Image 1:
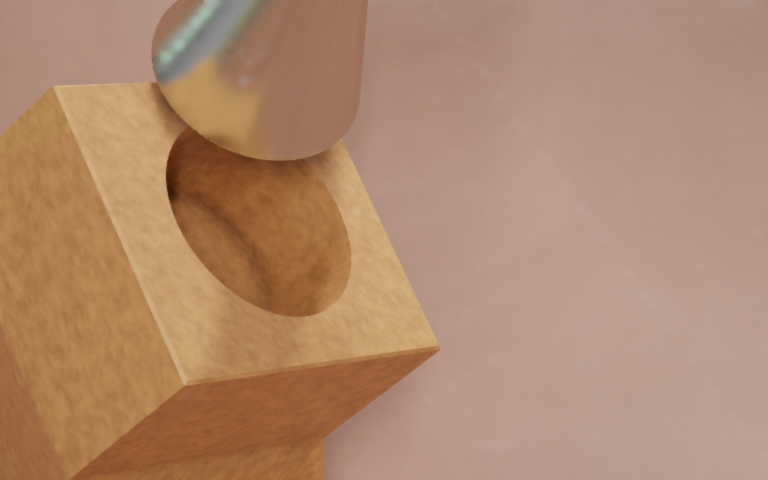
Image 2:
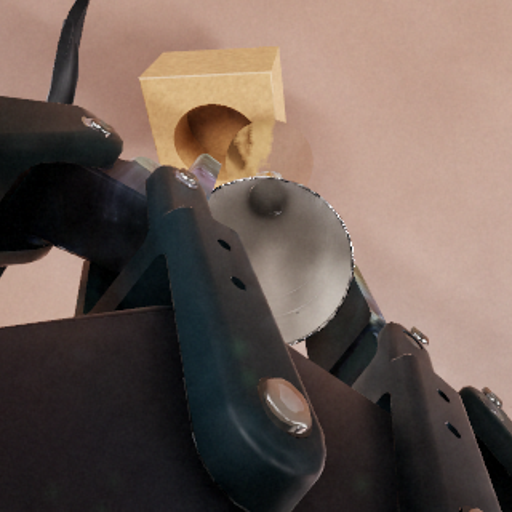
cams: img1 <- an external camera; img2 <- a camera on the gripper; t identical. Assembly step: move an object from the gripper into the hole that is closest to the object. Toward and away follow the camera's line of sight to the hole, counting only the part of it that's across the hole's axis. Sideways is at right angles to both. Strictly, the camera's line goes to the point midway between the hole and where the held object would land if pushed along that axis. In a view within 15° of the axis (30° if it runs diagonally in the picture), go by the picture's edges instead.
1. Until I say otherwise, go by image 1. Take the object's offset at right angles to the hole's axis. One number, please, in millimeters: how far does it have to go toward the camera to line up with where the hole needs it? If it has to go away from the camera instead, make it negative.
+17.9 mm

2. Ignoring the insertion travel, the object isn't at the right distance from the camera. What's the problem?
It's too far from the camera.

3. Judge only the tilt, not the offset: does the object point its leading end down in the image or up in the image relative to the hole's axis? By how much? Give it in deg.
Down, 14°

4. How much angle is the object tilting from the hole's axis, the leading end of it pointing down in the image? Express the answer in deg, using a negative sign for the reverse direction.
14

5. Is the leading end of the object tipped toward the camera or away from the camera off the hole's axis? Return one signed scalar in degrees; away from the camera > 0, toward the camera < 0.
13

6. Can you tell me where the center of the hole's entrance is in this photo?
[260, 216]

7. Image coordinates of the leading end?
[256, 72]

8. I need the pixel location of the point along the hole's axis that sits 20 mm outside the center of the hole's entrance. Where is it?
[321, 164]

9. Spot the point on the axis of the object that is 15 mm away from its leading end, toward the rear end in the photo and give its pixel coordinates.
[278, 26]

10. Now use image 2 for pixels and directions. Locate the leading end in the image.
[269, 162]

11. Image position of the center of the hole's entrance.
[217, 143]

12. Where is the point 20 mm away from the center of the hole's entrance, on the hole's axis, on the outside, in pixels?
[208, 164]

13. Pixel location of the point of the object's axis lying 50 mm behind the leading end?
[267, 191]

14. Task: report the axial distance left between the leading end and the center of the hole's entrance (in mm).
8.9 mm

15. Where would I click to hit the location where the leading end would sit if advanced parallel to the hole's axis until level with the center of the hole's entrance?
[271, 153]

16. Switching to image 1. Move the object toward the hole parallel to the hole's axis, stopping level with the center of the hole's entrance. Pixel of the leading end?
[229, 96]
